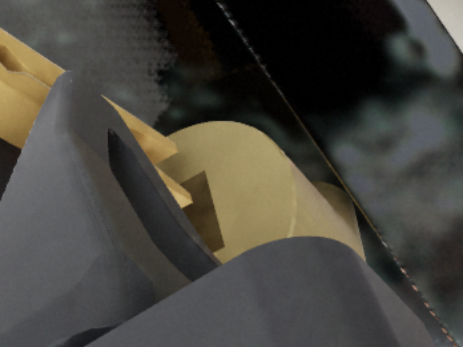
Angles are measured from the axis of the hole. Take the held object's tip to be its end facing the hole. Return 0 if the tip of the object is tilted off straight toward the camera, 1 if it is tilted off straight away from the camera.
1
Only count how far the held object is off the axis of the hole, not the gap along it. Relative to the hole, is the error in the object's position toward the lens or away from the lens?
Away from the lens
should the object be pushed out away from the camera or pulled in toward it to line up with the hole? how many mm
pulled in toward the camera, 6.7 mm
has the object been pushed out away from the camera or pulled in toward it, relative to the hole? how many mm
pushed out away from the camera, 6.7 mm
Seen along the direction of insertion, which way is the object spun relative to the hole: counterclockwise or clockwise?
It's spun clockwise.
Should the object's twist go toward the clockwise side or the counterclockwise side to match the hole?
counterclockwise
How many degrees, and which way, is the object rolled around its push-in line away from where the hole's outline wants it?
2.7° clockwise.
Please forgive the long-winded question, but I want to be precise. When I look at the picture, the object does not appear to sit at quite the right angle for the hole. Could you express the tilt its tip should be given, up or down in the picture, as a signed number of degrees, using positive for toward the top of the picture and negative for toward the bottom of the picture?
-6.4°
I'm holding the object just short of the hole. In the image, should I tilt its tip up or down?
Down
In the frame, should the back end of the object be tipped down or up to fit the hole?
up
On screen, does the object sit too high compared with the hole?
Yes
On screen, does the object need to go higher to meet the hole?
No
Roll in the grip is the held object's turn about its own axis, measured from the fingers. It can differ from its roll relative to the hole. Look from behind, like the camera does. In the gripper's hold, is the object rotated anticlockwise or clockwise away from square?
It's rotated clockwise by 5.9 degrees.
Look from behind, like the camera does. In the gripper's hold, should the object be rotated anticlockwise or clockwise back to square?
It should be rotated anticlockwise by 5.9 degrees.
